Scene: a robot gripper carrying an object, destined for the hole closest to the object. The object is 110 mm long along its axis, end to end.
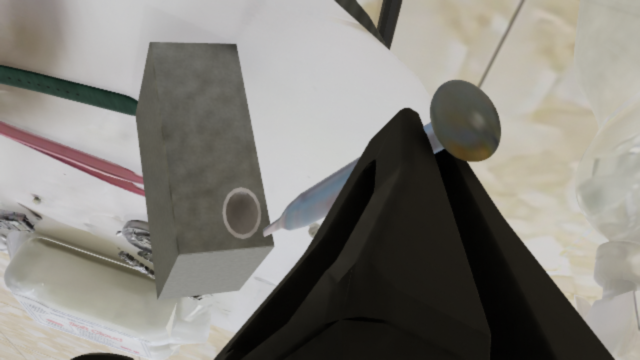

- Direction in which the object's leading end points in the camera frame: [-0.43, 0.26, 0.86]
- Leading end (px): (264, 232)
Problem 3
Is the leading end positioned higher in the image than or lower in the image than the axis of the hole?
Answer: Lower
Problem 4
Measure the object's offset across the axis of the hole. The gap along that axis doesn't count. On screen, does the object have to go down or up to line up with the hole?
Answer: Up
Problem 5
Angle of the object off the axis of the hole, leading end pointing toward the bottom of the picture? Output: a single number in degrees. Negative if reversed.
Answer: -8.1
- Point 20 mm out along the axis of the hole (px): (256, 188)
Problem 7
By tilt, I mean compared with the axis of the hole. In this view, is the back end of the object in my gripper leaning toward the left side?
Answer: No
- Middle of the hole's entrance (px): (242, 212)
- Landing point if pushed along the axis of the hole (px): (262, 235)
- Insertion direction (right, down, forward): [-0.32, 0.41, 0.85]
